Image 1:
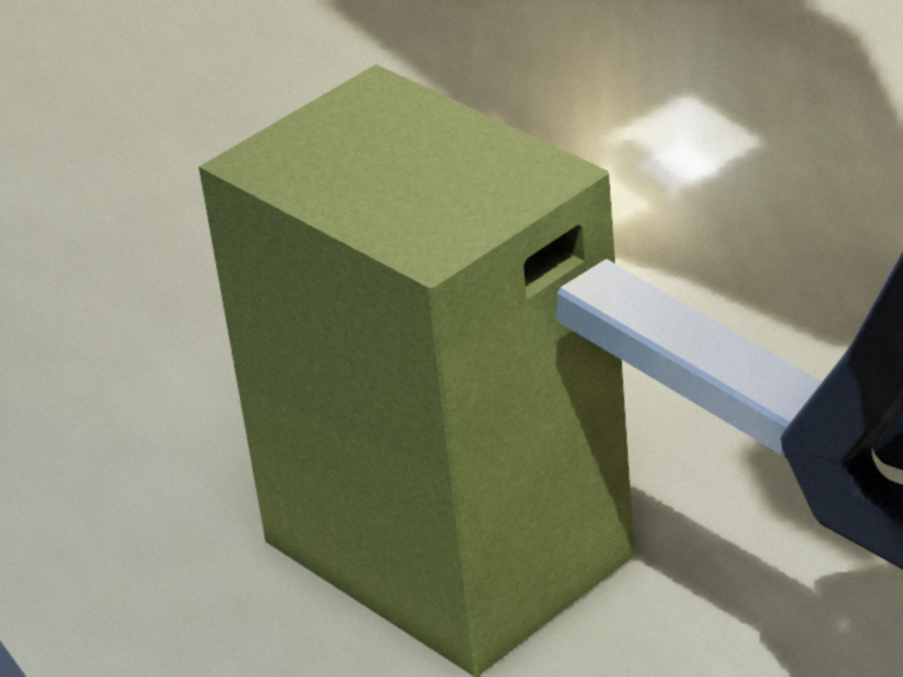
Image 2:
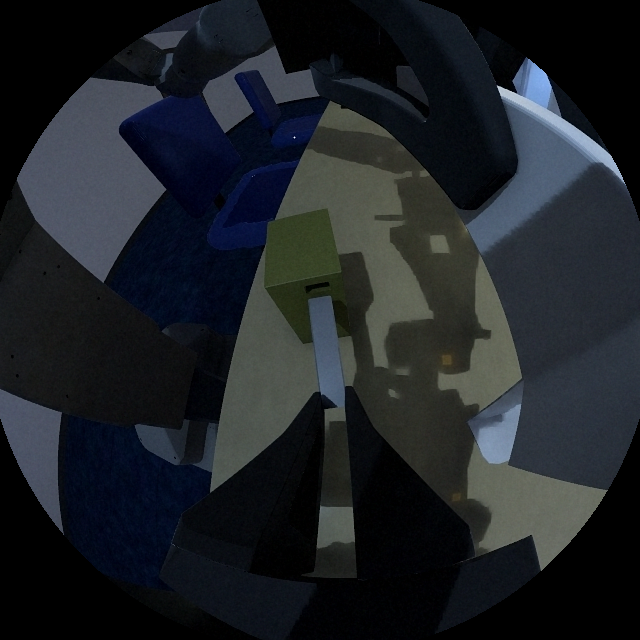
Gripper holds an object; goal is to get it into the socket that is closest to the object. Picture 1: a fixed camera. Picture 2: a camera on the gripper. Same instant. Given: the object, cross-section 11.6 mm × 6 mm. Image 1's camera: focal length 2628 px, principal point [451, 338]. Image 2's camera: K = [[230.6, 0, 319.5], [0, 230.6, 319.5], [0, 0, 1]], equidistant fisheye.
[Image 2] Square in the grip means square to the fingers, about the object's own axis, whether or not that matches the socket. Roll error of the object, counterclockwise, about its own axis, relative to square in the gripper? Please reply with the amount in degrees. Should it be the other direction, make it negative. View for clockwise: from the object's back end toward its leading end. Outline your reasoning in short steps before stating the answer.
Across its leading end, its midline runs from [308, 301] to [331, 298]
Square in the fingers, that would run from [308, 302] to [331, 298]
So it's rolled about 2° clockwise
=> -2
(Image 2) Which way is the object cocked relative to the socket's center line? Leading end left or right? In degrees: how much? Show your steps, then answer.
Leading end at [319, 300]
50 mm back along its center line: [334, 401]
If it were straight, that would be at [332, 400]
The difference has a component of 1.6 px right
At about 2.33 px/mm, that's 1.6 / 2.33 = 0.7 mm
Its back end leans asin(0.7 / 50) = 1° that way, so its leading end points left
=> left, 1 deg
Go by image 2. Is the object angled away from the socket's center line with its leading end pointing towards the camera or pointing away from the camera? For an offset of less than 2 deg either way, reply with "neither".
towards
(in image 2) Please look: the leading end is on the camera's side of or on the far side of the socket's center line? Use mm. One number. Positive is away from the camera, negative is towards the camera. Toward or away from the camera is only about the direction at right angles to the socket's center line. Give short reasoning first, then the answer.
Image 2: leading end at [319, 300], socket at [317, 288]
Image 1: leading end at [582, 288], socket at [554, 260]
Let g be the gap along the axis, d the offset away from image 2's camera, and s the offset to the right in image 2
s ≈ 0.5 mm
In image 2 it looks 6.2 mm out along the axis: 0.81 g + 0.58 d = 6.2
In image 1 it looks 1.9 mm across the axis (down is positive): 0.77 d - 0.63 s = 1.9
Solving: g = 5.6 mm, d = 2.9 mm
=> +2.9
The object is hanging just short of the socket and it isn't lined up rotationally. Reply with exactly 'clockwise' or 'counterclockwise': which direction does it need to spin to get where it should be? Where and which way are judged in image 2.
counterclockwise
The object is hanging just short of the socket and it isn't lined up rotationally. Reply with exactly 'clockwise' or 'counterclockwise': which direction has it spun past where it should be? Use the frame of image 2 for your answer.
clockwise
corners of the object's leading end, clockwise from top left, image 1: [557, 289], [609, 256], [607, 288], [556, 320]
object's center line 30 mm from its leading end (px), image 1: [734, 376]
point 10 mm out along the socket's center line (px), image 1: [602, 284]
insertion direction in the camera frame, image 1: [-0.70, -0.38, 0.61]
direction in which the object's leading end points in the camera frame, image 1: [-0.71, -0.44, 0.55]
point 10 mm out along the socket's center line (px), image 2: [319, 304]
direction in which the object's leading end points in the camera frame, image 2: [-0.12, -0.91, 0.39]
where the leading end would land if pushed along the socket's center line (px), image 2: [318, 291]
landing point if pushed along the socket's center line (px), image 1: [556, 275]
